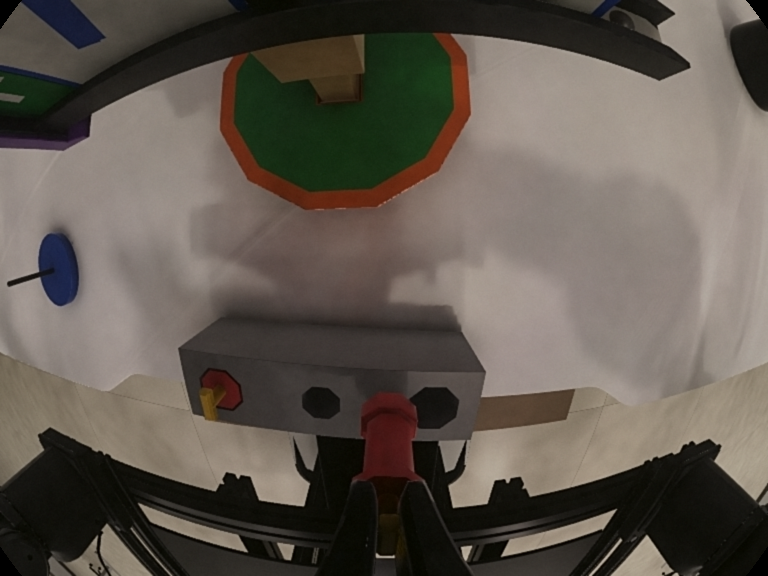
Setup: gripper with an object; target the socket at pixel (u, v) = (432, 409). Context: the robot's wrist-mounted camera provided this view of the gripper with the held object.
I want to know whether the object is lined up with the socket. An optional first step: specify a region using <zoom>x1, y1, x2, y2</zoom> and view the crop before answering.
<zoom>240, 306, 510, 576</zoom>
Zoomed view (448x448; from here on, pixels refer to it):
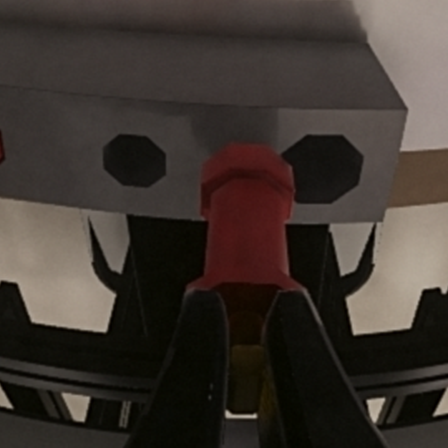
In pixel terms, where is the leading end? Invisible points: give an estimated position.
x=246, y=177
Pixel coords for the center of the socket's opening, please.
x=319, y=170
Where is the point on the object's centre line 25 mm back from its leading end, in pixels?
x=246, y=257
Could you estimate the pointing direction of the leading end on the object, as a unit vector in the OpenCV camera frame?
[0.01, -0.24, 0.97]
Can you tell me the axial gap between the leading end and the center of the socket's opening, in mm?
13.3
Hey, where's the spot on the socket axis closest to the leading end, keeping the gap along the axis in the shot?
x=327, y=203
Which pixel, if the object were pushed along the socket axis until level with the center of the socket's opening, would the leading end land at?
x=245, y=145
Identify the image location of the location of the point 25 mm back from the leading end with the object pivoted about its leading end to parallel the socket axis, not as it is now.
x=247, y=256
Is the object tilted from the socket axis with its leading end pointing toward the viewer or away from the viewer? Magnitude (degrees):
0.4° toward
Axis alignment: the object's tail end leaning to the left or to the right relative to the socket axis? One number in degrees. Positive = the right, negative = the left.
-0.7
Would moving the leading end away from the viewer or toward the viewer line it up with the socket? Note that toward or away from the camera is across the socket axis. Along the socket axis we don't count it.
away
